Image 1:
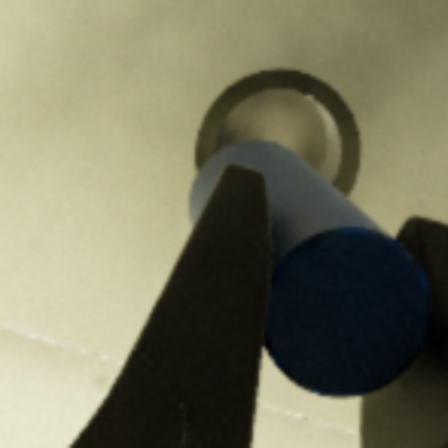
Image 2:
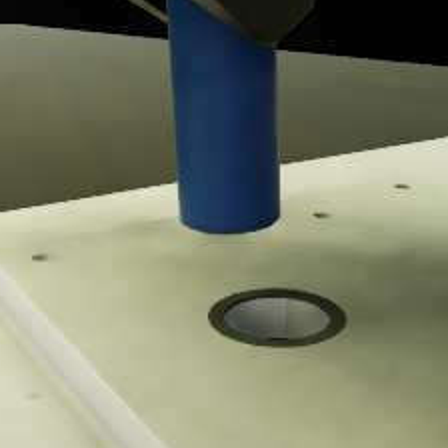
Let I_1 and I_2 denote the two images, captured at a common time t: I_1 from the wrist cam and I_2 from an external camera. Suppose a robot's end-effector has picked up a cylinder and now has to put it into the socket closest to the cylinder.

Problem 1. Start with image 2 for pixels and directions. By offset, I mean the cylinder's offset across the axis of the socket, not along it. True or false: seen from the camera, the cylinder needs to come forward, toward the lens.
True
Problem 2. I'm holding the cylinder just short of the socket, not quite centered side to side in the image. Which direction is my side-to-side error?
Leftward.
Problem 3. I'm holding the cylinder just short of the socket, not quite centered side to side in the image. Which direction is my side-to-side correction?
Rightward.
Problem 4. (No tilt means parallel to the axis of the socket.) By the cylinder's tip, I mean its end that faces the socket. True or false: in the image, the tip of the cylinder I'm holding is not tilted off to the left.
True
